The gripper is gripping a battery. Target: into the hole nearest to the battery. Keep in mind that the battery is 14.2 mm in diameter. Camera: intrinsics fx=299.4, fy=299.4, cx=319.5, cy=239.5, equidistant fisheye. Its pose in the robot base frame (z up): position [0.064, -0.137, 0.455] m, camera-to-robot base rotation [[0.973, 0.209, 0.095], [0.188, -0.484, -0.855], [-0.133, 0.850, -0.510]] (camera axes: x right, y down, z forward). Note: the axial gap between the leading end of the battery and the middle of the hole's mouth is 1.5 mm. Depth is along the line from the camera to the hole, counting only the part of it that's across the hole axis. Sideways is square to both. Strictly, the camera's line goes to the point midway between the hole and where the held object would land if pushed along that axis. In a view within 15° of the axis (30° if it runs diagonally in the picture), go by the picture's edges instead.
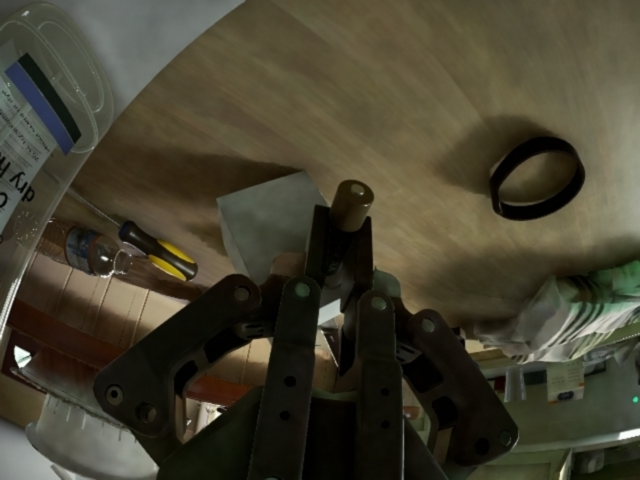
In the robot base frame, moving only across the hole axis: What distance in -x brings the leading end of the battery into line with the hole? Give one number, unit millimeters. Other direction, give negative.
-2.2
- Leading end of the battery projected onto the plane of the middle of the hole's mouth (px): [325, 266]
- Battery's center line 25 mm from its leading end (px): [339, 232]
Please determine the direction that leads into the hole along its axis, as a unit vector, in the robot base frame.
[0.00, -1.00, 0.00]
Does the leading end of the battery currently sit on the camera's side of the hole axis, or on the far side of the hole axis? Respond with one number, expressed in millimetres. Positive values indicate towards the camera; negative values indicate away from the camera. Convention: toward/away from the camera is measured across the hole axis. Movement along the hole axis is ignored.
-1.8
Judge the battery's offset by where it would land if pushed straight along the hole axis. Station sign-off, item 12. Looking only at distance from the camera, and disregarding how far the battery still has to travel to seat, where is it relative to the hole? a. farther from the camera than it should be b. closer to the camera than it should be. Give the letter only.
a
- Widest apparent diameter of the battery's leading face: 29 px
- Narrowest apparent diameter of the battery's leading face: 23 px
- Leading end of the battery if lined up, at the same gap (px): [329, 270]
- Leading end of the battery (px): [326, 264]
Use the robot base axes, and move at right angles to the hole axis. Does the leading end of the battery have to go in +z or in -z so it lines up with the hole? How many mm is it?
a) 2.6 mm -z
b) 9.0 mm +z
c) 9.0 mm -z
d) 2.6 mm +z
d
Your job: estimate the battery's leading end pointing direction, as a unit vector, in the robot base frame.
[-0.01, -0.99, 0.16]
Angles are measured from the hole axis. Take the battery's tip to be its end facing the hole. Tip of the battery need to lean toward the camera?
No
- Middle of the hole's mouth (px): [329, 271]
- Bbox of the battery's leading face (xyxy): [311, 253, 339, 277]
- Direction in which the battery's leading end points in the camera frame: [-0.22, 0.61, 0.76]
